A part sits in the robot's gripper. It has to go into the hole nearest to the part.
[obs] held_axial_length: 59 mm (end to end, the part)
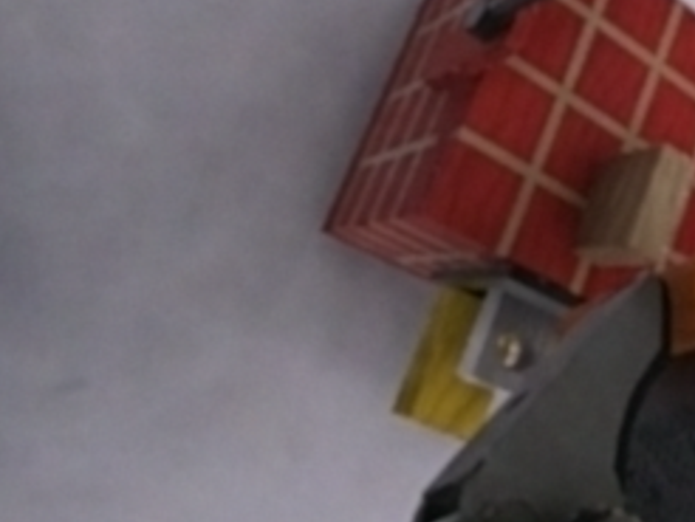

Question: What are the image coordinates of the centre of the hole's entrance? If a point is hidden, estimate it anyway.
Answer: (517, 350)
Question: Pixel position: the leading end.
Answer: (551, 353)
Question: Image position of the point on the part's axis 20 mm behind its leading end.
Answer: (601, 335)
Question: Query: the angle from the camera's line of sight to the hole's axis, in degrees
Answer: 29
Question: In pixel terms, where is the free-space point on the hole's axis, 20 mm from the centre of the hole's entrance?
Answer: (567, 356)
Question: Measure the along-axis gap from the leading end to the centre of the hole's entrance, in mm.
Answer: 11.2
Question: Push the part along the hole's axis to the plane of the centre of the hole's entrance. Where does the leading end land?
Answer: (524, 350)
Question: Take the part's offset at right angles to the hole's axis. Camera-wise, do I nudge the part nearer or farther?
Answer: nearer
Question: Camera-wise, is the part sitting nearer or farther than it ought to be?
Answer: farther
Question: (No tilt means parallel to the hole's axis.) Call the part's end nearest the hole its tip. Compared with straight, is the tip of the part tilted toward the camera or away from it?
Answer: The tip is tilted 5° away from the camera.
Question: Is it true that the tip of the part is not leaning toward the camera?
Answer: Yes
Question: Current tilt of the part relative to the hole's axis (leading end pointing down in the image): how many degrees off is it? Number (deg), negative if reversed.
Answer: 12
